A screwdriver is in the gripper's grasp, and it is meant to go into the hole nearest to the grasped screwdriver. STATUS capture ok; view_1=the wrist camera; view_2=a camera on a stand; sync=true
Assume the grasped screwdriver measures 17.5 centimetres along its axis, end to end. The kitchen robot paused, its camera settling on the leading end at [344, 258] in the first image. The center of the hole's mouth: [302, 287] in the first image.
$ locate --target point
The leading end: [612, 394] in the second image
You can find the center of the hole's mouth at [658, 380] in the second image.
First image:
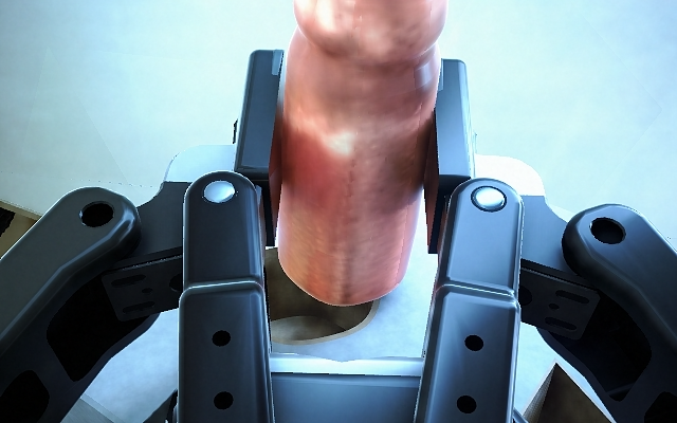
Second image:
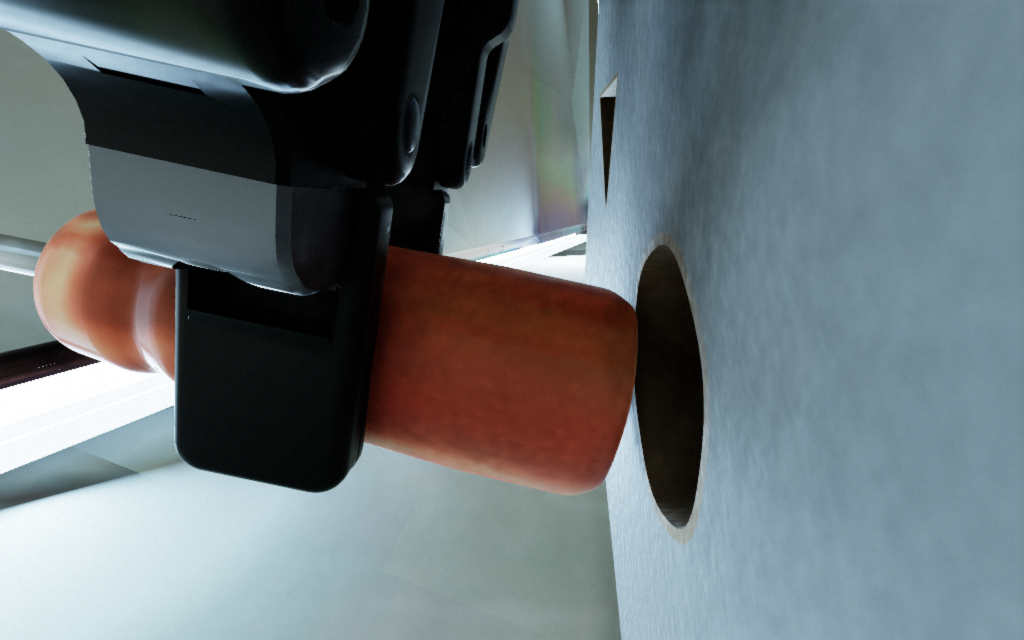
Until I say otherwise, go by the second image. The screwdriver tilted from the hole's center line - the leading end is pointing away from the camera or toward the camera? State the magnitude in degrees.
5° away

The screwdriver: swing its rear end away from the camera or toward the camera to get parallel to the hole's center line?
Away

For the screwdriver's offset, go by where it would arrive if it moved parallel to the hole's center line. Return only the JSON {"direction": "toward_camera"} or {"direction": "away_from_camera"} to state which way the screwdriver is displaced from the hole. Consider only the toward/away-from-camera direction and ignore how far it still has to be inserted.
{"direction": "away_from_camera"}

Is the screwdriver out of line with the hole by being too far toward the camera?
No

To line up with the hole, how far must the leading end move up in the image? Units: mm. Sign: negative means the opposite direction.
2.0

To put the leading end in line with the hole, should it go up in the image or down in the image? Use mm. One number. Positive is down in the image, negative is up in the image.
-2.0

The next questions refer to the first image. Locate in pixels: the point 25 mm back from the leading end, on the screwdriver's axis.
[351, 192]

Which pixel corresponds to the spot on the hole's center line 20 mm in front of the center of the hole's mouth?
[304, 222]

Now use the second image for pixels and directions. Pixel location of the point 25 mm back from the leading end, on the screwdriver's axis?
[460, 360]

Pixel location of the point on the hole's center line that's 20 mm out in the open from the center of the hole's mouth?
[510, 382]

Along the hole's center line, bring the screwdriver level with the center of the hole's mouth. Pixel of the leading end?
[642, 394]

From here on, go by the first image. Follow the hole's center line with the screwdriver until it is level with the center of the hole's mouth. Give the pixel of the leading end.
[343, 273]
